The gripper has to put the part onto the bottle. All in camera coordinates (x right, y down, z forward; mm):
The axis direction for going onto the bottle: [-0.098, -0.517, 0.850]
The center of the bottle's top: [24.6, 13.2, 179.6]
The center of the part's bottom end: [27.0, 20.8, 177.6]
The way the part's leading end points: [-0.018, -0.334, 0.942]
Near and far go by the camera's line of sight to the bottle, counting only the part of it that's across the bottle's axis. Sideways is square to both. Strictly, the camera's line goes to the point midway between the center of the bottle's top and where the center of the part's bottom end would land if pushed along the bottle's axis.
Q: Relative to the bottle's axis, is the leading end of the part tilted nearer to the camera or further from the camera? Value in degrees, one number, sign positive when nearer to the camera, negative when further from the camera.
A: -13
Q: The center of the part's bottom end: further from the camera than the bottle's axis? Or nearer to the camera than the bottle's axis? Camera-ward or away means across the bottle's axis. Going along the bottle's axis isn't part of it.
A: Further
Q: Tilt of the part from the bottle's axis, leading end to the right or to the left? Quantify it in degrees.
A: 0 degrees
